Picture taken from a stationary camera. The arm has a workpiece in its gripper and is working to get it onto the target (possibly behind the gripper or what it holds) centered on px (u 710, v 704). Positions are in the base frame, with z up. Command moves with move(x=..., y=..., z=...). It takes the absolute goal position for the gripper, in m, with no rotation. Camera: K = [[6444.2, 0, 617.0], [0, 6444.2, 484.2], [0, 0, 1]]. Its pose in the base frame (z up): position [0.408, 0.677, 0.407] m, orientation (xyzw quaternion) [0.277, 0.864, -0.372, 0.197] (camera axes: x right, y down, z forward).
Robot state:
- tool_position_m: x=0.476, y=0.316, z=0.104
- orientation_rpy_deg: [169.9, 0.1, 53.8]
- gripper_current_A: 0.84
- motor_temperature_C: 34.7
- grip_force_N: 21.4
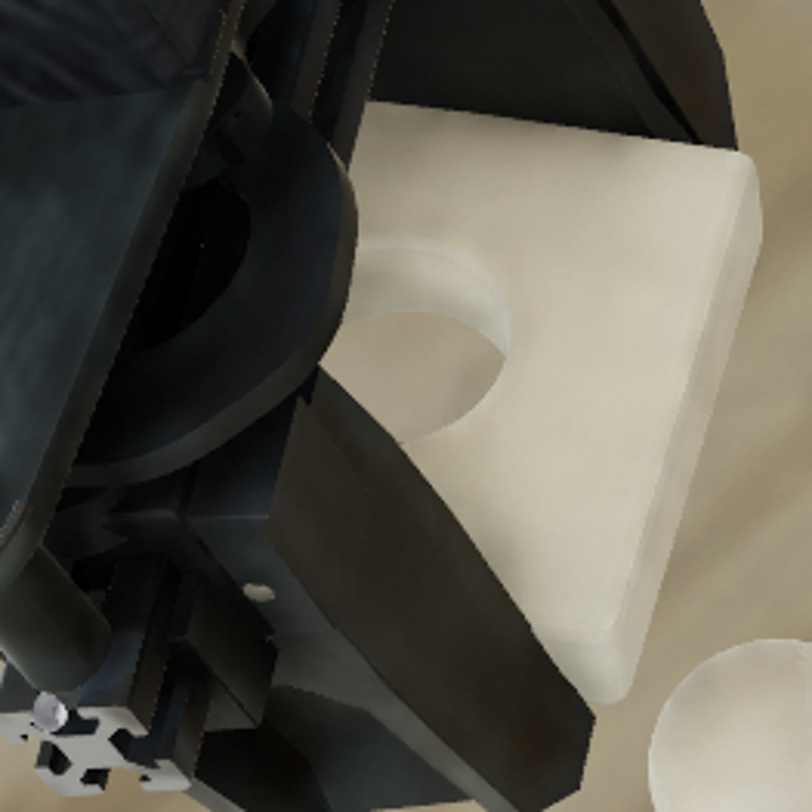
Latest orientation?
[169.9, 0.1, 53.8]
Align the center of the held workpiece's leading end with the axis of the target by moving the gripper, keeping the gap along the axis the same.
move(x=0.474, y=0.322, z=0.104)
